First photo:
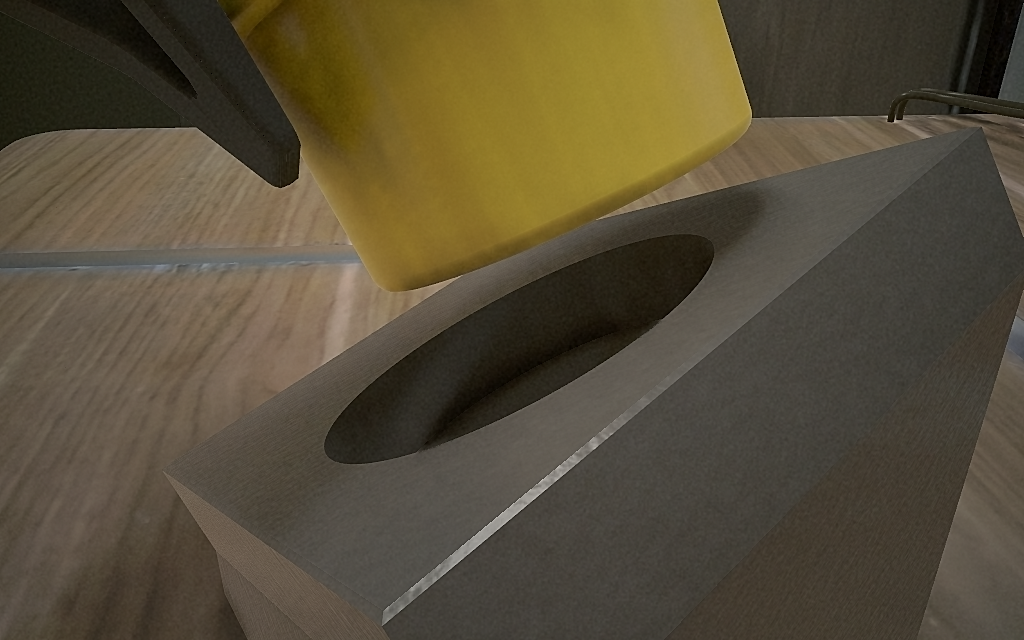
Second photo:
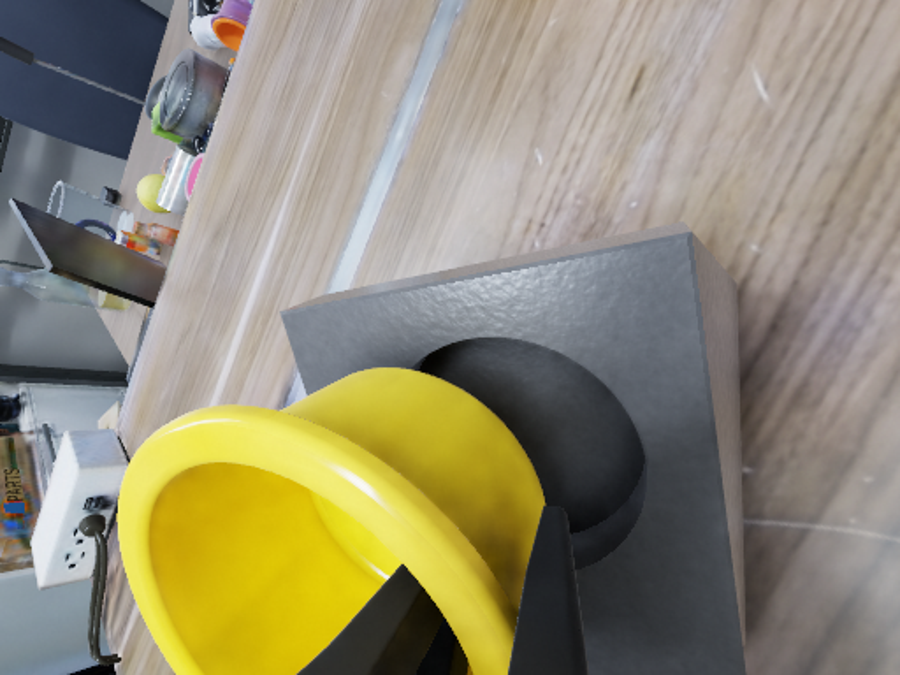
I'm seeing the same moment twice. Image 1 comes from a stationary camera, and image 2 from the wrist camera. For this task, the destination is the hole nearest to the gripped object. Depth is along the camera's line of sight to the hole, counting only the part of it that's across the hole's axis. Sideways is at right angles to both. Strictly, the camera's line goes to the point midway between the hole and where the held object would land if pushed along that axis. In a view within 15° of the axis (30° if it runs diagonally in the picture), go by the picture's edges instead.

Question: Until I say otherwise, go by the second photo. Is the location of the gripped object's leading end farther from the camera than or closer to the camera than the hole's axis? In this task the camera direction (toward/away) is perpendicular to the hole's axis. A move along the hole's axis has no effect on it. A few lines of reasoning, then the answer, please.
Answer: The second photo: leading end at (416, 489), hole at (503, 464)
The first photo: leading end at (562, 208), hole at (513, 337)
Let g be the gap along the axis, d the offset away from the second photo's camera, and s the offset to the right in the second photo
s ≈ -15.6 mm
In the second photo it looks 15.4 mm out along the axis: 0.58 g + 0.81 d + 0.08 s = 15.4
In the first photo it looks 15.2 mm out along the axis: 0.97 g + 0.23 d + 0.05 s = 15.2
Solving: g = 14.0 mm, d = 10.5 mm
Answer: farther
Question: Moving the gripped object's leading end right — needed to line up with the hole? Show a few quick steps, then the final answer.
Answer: Leading end at (416, 489), hole at (503, 464)
Gap along the axis ≈ 13.9 mm
Pushed straight in, it lands at (437, 460)
Its miss has a component of 58.7 px left
Scale that way ≈ 3.75 px/mm
Offset = 58.7 / 3.75 = 15.7 mm
Answer: yes
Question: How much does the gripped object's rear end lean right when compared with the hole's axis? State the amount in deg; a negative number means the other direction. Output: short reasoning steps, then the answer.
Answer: Leading end at (416, 489)
30 mm back along its center line: (347, 574)
If it were straight, that would be at (355, 576)
The difference has a component of 7.4 px left
At about 5.04 px/mm, that's 7.4 / 5.04 = 1.5 mm
Its rear end leans asin(1.5 / 30) = 3° that way, so its leading end points right
Answer: -3
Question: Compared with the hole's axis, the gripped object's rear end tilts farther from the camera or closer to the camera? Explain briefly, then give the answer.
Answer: If it were straight, the gripped object would be seen about 43° from end-on
It's seen about 45° from end-on
Its rear end leans 45 - 43 = 2° farther from the camera, so its leading end points closer to the camera
Answer: farther
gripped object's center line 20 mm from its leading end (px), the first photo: (513, 97)
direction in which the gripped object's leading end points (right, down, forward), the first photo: [0.41, 0.89, 0.20]
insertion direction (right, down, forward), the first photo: [0.46, 0.86, 0.22]
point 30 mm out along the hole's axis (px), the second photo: (467, 540)
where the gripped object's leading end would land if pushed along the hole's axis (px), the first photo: (599, 280)
